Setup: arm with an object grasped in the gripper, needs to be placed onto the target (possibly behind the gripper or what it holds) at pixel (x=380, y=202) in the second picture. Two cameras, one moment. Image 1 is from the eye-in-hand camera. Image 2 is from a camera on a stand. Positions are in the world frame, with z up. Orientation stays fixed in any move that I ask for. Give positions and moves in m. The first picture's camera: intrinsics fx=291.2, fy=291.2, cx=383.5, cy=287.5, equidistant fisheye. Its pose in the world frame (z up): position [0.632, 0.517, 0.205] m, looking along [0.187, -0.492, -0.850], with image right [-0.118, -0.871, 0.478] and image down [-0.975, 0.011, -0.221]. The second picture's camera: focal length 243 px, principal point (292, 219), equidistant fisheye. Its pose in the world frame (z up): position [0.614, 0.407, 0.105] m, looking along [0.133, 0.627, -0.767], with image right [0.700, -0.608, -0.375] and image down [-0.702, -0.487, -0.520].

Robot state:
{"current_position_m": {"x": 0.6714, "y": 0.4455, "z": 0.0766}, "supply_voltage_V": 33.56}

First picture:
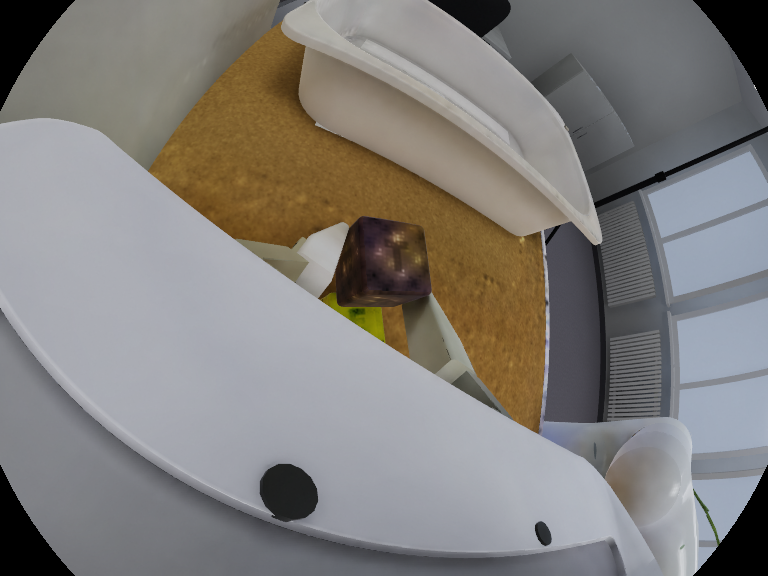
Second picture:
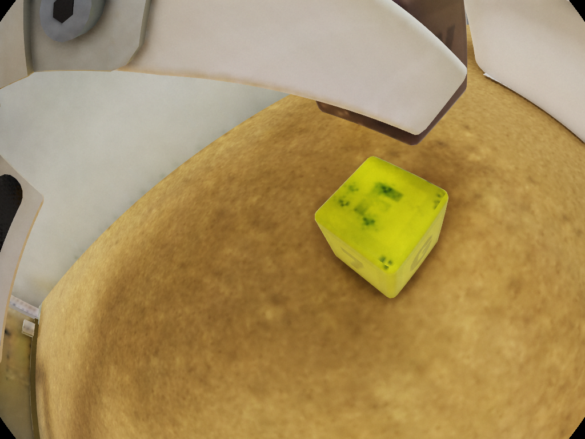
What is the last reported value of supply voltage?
33.56 V
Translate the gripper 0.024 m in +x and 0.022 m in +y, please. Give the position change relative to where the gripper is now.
{"x": 0.0240, "y": 0.0220, "z": 0.0000}
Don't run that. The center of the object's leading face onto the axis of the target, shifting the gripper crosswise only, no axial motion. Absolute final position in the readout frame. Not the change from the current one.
{"x": 0.6497, "y": 0.4399, "z": 0.0766}
